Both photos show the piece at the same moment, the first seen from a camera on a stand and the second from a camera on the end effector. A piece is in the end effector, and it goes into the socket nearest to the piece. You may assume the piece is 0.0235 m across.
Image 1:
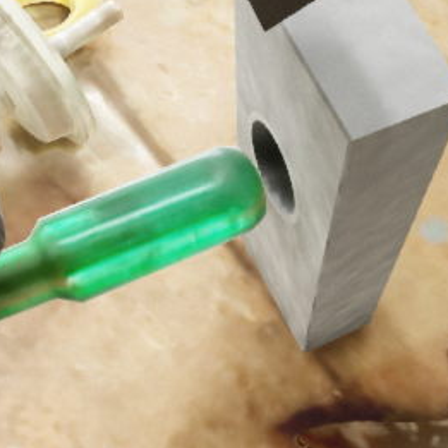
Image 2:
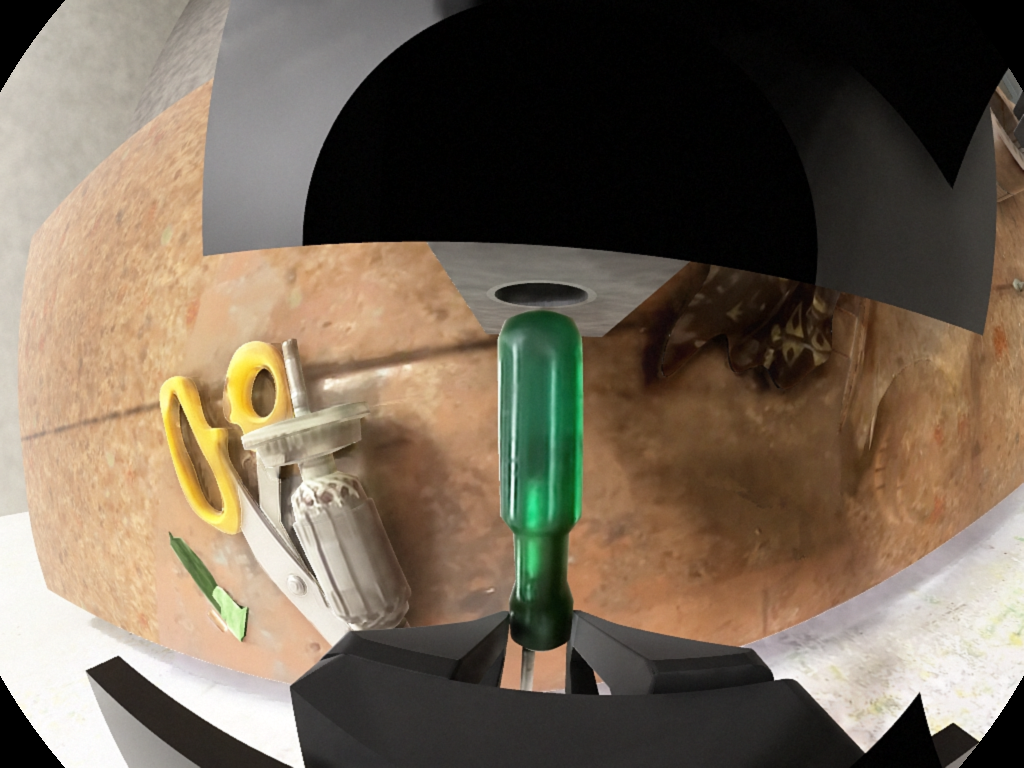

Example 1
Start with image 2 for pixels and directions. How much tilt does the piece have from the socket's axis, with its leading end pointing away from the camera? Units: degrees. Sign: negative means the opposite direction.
1
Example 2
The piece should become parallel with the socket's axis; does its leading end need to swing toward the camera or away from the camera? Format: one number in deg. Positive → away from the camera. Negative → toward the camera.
-1
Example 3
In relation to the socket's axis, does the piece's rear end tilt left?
No
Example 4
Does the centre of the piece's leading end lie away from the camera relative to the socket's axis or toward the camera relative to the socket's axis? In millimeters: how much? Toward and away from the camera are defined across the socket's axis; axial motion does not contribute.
Away, 2.7 mm
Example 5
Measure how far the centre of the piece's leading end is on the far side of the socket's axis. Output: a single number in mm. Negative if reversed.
2.7
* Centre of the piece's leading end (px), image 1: [258, 179]
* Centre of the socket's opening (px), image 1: [272, 169]
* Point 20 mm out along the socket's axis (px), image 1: [205, 196]
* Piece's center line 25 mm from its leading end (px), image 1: [175, 213]
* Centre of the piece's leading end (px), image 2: [539, 311]
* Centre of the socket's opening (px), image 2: [541, 296]
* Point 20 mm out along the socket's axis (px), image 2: [540, 367]
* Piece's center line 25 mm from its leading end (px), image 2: [540, 400]
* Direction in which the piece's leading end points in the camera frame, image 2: [0.00, -1.00, 0.06]
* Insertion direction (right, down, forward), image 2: [0.03, -1.00, 0.03]
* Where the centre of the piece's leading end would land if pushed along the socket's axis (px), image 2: [539, 298]
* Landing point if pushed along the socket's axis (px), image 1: [271, 174]
